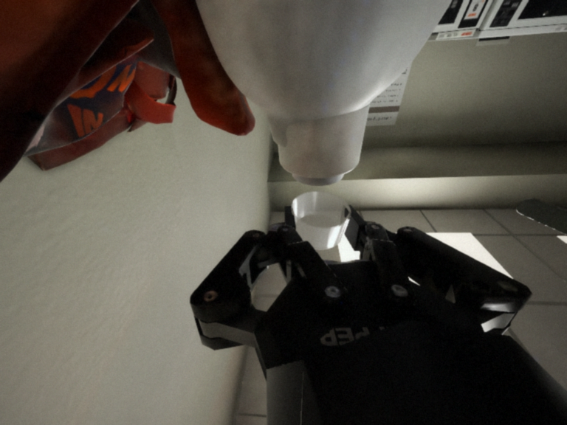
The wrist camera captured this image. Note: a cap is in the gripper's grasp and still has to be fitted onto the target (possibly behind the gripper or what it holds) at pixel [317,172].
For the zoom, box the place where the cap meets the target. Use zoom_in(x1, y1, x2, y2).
zoom_in(250, 110, 380, 240)
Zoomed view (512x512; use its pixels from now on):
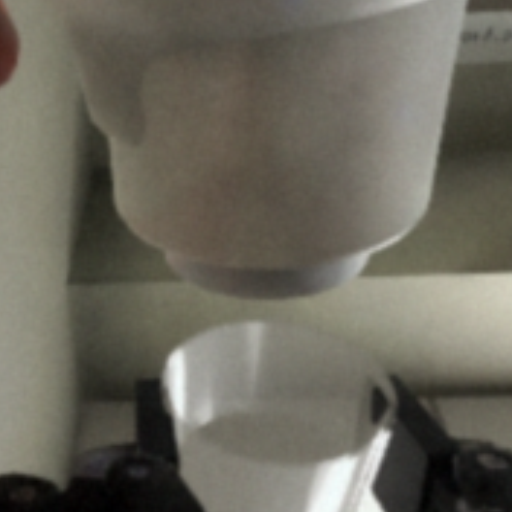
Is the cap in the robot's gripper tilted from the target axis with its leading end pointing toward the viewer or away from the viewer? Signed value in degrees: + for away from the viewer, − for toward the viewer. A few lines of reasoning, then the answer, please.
Leading end at (277, 384)
20 mm back along its center line: (266, 456)
If it were straight, that would be at (272, 458)
The difference has a component of 1.1 px away from the viewer
At about 3.18 px/mm, that's 1.1 / 3.18 = 0.3 mm
Its back end leans asin(0.3 / 20) = 1° that way, so its leading end points toward the viewer
So: -1
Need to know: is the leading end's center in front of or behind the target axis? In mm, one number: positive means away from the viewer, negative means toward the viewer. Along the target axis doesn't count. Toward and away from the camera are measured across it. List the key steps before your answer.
Leading end at (277, 384), target at (265, 247)
Gap along the axis ≈ 20.6 mm
Pushed straight on, it lands at (283, 295)
Its miss has a component of 47.0 px toward the viewer
Scale that way ≈ 2.63 px/mm
Offset = 47.0 / 2.63 = 17.9 mm
So: -17.9
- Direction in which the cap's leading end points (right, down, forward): [0.00, -0.76, -0.65]
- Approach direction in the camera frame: [-0.06, -0.77, -0.63]
